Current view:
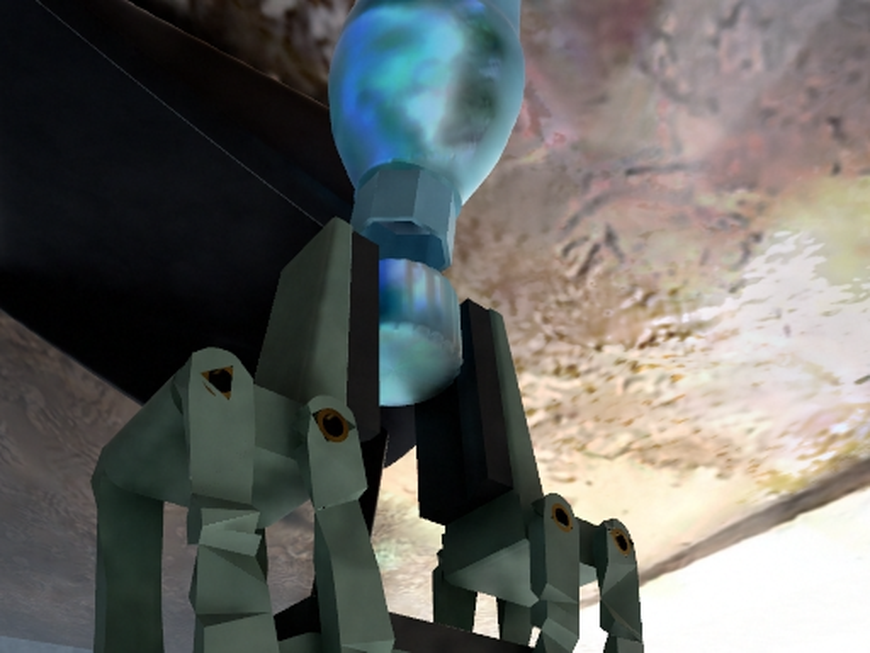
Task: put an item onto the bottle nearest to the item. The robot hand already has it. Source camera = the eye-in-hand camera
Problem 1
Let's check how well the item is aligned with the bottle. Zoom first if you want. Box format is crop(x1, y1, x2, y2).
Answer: crop(260, 150, 510, 400)
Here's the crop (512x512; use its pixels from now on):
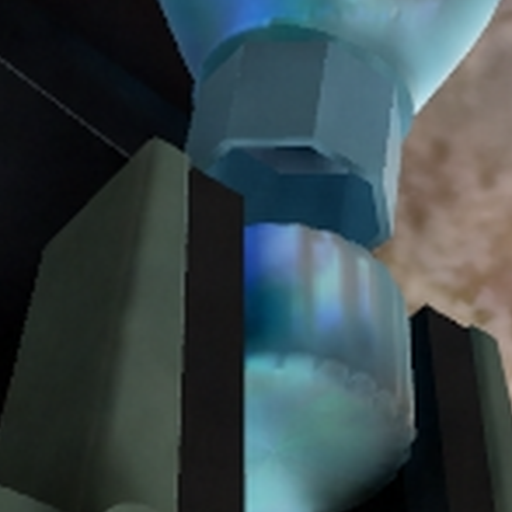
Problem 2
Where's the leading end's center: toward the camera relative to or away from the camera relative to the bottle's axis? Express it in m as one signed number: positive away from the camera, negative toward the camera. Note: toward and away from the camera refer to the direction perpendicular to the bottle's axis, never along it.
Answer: +0.0043
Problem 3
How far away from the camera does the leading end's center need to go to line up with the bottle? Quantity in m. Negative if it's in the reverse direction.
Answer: -0.0043
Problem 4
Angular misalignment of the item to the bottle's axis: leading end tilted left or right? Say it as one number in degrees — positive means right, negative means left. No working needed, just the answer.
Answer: -7
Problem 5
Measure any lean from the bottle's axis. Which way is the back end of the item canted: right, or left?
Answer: It's canted right.
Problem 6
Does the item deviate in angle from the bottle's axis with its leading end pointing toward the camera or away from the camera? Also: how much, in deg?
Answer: Away, 6 degrees
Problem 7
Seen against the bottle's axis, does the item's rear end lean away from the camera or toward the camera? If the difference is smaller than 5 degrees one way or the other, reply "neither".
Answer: Toward
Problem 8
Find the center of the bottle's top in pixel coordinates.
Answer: (285, 209)
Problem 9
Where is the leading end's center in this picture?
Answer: (272, 317)
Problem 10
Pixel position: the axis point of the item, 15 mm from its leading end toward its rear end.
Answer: (273, 417)
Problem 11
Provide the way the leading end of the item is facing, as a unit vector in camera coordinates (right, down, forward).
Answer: [-0.04, -0.76, 0.64]
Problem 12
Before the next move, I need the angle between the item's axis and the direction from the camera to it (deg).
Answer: 48 degrees
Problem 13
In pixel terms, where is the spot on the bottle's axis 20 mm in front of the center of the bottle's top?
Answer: (263, 343)
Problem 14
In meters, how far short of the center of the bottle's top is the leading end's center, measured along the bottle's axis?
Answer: 0.0130 m
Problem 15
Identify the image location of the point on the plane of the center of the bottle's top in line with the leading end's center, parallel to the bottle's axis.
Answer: (286, 232)
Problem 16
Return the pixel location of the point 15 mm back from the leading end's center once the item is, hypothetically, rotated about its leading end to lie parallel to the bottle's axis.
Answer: (255, 424)
